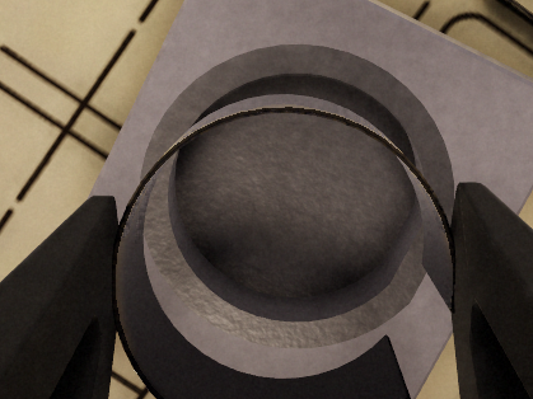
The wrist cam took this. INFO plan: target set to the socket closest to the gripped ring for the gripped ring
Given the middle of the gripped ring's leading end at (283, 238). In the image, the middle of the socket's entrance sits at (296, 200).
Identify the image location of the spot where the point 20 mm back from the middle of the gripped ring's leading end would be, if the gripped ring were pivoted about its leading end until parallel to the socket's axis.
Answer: (283, 294)
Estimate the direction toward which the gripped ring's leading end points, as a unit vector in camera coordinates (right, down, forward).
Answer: [0.00, -0.01, 1.00]
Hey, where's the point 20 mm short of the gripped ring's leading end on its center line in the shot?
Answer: (284, 275)
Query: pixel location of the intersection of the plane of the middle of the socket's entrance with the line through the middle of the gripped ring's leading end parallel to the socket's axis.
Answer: (283, 185)
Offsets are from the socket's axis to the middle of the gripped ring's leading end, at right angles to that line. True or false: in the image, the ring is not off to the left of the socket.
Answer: False
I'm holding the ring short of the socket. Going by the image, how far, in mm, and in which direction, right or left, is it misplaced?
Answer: 2.4 mm, left
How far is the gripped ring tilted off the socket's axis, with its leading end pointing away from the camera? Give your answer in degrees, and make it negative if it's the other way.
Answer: 7
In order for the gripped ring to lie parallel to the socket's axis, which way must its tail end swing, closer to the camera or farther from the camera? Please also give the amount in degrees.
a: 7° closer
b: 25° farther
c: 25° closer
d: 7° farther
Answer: d
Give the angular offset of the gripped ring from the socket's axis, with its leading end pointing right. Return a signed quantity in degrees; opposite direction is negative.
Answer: 0
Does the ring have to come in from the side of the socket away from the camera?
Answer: No
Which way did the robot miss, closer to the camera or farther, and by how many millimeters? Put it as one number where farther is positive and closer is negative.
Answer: -2.8 mm
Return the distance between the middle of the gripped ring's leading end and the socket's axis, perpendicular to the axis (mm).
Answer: 3.7 mm
